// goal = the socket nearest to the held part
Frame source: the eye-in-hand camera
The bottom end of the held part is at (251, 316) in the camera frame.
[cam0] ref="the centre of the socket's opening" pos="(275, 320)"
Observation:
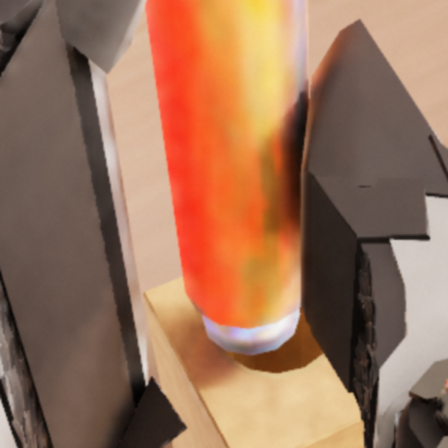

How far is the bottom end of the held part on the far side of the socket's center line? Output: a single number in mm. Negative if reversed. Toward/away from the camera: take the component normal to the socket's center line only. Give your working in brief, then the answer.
Lower end at (251, 316), socket at (275, 320)
Gap along the axis ≈ 5.7 mm
Pushed straight in, it lands at (252, 341)
Its miss has a component of 19.7 px closer to the camera
Scale that way ≈ 6.43 px/mm
Offset = 19.7 / 6.43 = 3.1 mm
Answer: -3.1

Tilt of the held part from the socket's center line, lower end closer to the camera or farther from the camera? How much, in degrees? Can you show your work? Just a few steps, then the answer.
If it were straight, the held part would be seen about 34° from end-on
It's seen about 39° from end-on
Its rear end leans 39 - 34 = 5° farther from the camera, so its lower end points closer to the camera
Answer: 5 deg closer
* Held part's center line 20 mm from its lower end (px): (242, 203)
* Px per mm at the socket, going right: 7.7
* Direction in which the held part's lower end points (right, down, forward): [-0.01, 0.67, 0.74]
